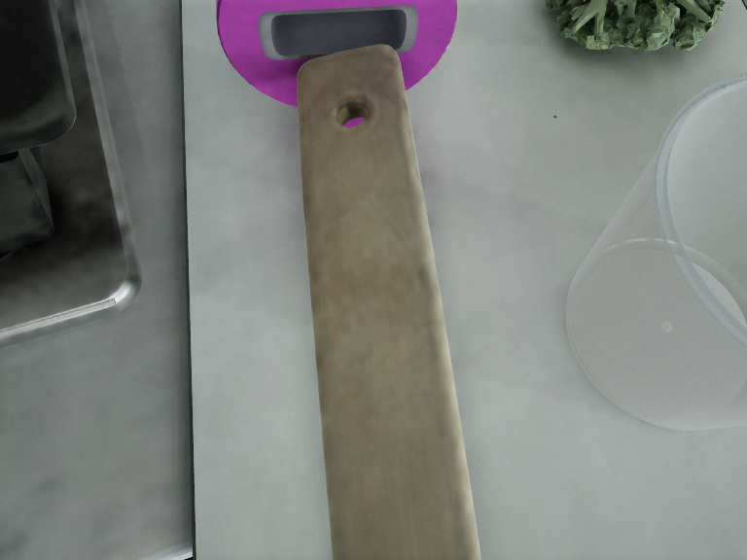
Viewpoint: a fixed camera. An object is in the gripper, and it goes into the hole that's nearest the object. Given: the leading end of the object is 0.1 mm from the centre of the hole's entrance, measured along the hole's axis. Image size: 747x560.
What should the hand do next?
Roll the object 12.8 degrees clockwise, as seen from its rear end. Move the object 7.4 mm to the near side. Then push it straight in.
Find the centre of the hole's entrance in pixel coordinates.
(339, 33)
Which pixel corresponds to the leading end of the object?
(346, 56)
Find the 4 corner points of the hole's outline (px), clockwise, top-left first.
(268, 15), (408, 8), (403, 49), (274, 56)
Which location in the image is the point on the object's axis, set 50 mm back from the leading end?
(367, 234)
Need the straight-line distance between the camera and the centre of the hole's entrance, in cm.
14.5 cm
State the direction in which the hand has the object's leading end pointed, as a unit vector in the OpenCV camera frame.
[-0.10, -0.91, 0.40]
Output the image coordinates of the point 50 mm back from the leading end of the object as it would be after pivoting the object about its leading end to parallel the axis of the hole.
(369, 236)
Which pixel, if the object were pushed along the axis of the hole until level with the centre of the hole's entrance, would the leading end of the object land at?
(346, 56)
